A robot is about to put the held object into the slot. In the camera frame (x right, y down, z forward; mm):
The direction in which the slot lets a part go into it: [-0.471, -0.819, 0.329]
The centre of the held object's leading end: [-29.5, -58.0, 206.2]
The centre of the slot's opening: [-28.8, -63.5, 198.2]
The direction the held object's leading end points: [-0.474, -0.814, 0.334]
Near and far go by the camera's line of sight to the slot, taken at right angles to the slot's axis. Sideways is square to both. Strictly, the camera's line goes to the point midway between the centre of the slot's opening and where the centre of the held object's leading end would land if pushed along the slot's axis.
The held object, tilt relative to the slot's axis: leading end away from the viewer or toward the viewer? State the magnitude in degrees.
0.3° away

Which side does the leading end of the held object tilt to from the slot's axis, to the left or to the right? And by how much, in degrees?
0.3° left

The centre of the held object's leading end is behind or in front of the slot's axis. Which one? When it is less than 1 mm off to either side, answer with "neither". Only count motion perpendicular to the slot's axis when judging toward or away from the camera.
behind

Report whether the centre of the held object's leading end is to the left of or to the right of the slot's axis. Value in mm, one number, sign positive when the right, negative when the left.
-3.6
